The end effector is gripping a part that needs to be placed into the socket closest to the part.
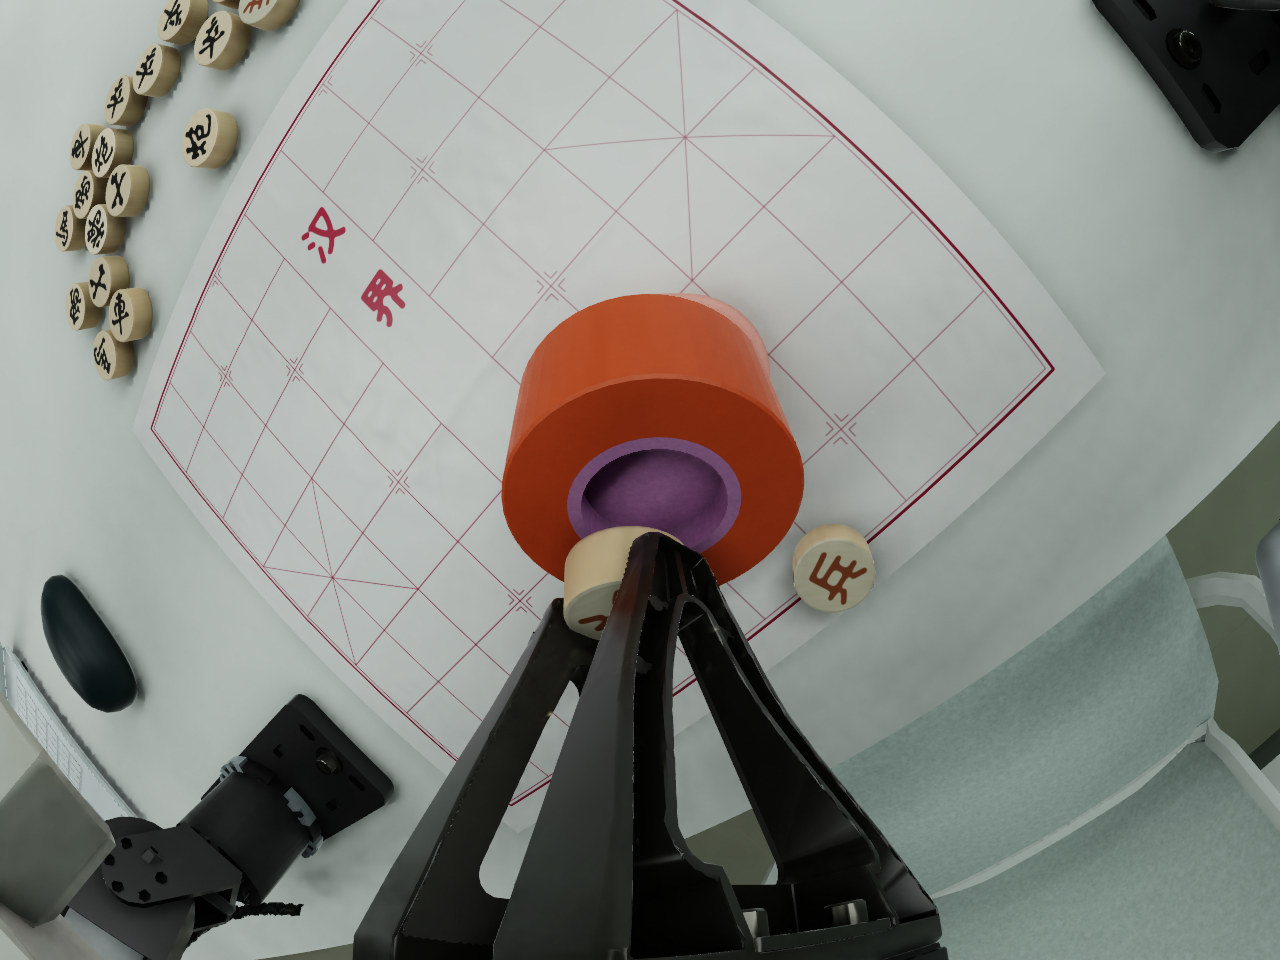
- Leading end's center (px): (628, 563)
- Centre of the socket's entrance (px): (654, 507)
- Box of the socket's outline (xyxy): [581, 449, 727, 556]
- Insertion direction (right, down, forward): [-0.05, -0.65, 0.76]
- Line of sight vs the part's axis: 54.5 degrees
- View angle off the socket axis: 43.5 degrees
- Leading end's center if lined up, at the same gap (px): (656, 519)
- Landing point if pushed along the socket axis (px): (627, 551)
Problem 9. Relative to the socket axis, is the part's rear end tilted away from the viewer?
Yes
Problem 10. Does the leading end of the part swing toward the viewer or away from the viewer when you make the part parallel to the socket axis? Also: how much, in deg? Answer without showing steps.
6.0 degrees away
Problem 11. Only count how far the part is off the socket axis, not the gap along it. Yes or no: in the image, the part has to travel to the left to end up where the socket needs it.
No
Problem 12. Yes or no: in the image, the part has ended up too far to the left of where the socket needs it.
Yes
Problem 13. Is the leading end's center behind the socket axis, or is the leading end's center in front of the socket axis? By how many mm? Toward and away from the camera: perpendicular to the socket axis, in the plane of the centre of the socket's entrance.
11.5 mm behind
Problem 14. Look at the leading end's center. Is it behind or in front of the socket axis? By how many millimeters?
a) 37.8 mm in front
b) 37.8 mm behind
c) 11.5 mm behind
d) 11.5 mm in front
c
